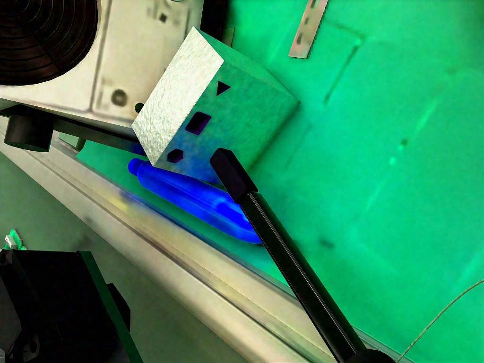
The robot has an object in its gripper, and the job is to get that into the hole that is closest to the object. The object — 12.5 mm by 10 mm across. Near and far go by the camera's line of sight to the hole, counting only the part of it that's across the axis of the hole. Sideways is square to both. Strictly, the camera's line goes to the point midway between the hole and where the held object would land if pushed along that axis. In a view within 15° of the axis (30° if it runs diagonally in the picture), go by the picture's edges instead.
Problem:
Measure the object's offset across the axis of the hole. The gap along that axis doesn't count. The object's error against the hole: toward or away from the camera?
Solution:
Away
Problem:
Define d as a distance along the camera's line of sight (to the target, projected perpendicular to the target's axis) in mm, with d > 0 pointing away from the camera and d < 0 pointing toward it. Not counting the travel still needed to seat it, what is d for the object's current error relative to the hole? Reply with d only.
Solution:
2.2
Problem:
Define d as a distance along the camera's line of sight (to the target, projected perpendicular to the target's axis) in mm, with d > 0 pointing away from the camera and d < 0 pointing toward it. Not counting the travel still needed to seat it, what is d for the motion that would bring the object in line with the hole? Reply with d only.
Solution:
-2.2
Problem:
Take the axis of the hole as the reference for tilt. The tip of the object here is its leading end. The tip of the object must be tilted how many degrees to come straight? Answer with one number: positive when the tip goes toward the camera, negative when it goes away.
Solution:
-2°
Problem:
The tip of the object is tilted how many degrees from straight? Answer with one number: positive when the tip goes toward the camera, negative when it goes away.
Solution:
+2°
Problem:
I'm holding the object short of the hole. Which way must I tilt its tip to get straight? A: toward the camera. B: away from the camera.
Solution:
B
